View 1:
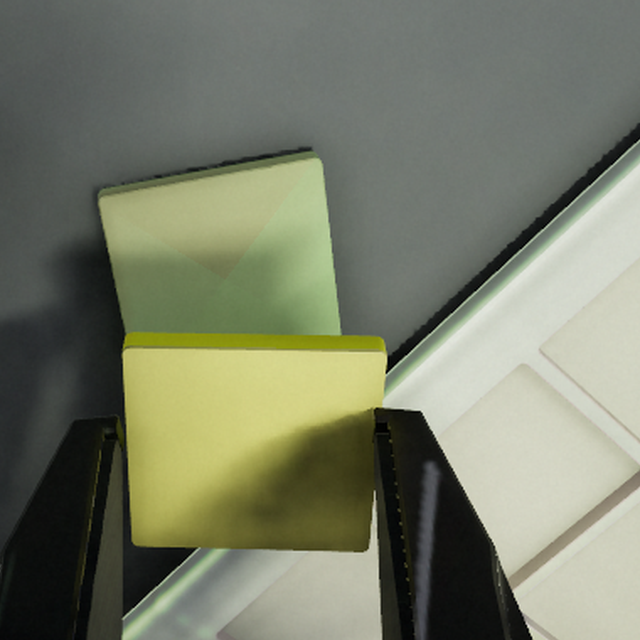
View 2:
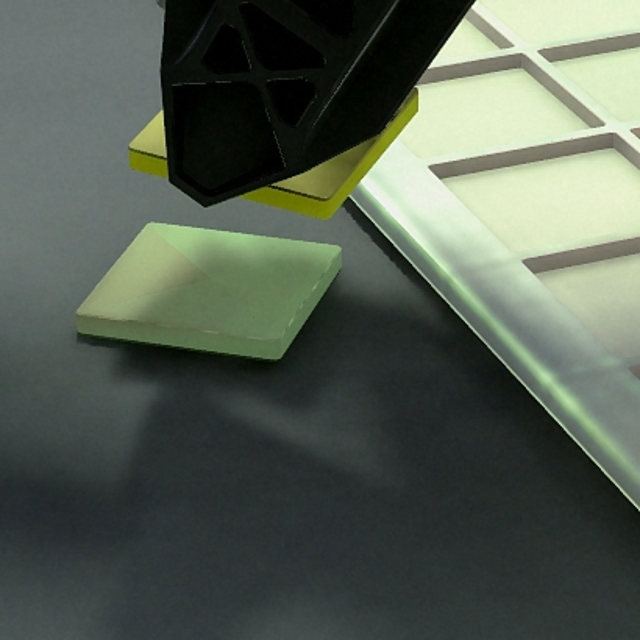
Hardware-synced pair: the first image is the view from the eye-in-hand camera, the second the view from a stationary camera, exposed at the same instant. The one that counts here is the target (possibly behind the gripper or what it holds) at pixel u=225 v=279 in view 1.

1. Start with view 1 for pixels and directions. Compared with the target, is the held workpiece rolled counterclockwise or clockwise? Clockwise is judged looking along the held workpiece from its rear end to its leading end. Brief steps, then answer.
Across its leading end, its midline runs from (129, 434) to (375, 440)
Matched to the target, that would run from (131, 449) to (375, 425)
So it's rolled about 8° clockwise
Final answer: Clockwise
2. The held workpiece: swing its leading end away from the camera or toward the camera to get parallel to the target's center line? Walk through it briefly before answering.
If it were straight, the held workpiece would be seen about 34° from end-on
It's seen about 37° from end-on
Its rear end leans 37 - 34 = 3° away from the camera, so its leading end points toward the camera
Final answer: Away
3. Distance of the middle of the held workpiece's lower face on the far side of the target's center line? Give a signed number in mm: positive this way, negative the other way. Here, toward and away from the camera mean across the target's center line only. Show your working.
View 1: leading end at (251, 437), target at (225, 279)
View 2: leading end at (275, 138), target at (210, 278)
Let g be the gap along the axis, d the offset away from view 1's camera, and s the offset to the right in view 1
s ≈ -1.6 mm
In view 1 it looks 17.3 mm out along the axis: 0.43 g + 0.9 d + 0.01 s = 17.3
In view 2 it looks 16.7 mm out along the axis: 0.89 g - 0.12 d + 0.44 s = 16.7
Solving: g = 20.8 mm, d = 9.3 mm
Final answer: 9.3
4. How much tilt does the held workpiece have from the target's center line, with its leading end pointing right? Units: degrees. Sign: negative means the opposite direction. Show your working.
Leading end at (251, 437)
10 mm back along its center line: (251, 497)
If it were straight, that would be at (265, 492)
The difference has a component of 14.5 px left
At about 9.95 px/mm, that's 14.5 / 9.95 = 1.5 mm
Its rear end leans asin(1.5 / 10) = 9° that way, so its leading end points right
Final answer: 9
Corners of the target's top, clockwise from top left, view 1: (95, 197), (322, 156), (344, 354), (136, 392)
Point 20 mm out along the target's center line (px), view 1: (247, 358)
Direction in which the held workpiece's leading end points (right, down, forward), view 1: [0.06, -0.50, 0.87]
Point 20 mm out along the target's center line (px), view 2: (205, 133)
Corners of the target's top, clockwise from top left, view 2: (147, 220), (343, 245), (279, 341), (72, 313)
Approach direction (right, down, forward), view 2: [0.03, 0.88, 0.48]
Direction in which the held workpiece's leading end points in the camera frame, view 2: [0.02, 0.80, 0.60]
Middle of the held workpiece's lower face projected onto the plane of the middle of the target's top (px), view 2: (279, 290)
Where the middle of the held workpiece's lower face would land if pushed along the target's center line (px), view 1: (229, 346)
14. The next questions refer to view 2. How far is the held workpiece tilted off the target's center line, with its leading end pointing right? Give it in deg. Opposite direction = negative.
0
